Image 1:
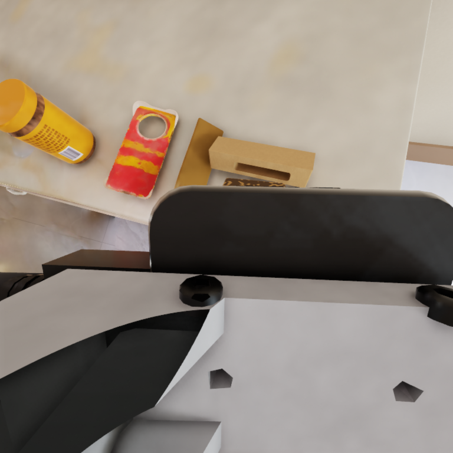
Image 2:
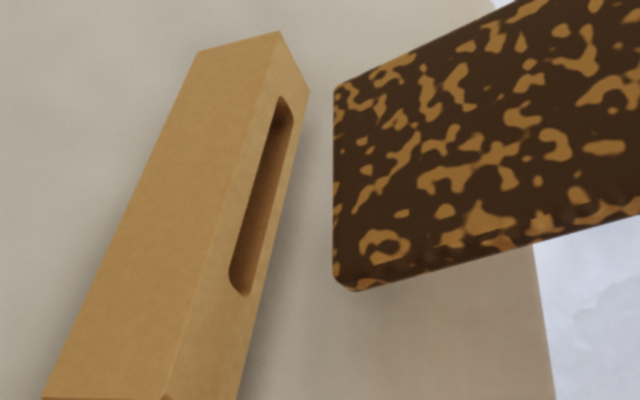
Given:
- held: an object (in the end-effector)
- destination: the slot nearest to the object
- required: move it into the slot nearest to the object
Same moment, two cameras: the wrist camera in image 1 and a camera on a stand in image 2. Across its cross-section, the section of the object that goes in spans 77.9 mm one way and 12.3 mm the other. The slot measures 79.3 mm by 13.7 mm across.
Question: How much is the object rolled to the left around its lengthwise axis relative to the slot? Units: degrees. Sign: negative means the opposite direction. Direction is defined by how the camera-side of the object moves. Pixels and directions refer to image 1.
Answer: 4
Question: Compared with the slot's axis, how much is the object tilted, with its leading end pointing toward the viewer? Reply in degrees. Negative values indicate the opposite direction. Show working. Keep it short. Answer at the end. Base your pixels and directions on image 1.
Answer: If it were straight, the object would be seen about 43° from end-on
It's seen about 31° from end-on
Its back end leans 43 - 31 = 12° toward the viewer, so its leading end points away from the viewer
Answer: -12
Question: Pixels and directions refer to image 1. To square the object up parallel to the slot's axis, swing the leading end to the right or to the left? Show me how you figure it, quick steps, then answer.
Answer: Leading end at [254, 183]
10 mm back along its center line: [253, 187]
If it were straight, that would be at [252, 188]
The difference has a component of 0.6 px to the right
At about 0.78 px/mm, that's 0.6 / 0.78 = 0.8 mm
Its back end leans asin(0.8 / 10) = 5° that way, so its leading end points to the left
Answer: right
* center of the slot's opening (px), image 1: [260, 171]
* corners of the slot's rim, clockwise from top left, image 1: [233, 161], [291, 173], [288, 181], [233, 169]
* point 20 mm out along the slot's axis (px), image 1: [257, 180]
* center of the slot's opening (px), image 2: [265, 186]
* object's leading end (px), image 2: [338, 179]
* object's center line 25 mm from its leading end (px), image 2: [411, 150]
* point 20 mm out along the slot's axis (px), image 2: [320, 178]
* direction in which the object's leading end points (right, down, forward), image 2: [-0.84, 0.31, 0.44]
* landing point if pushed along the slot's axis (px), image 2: [264, 189]
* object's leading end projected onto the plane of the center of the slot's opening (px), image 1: [259, 171]
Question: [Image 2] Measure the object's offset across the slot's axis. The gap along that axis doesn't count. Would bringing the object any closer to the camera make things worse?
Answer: Yes
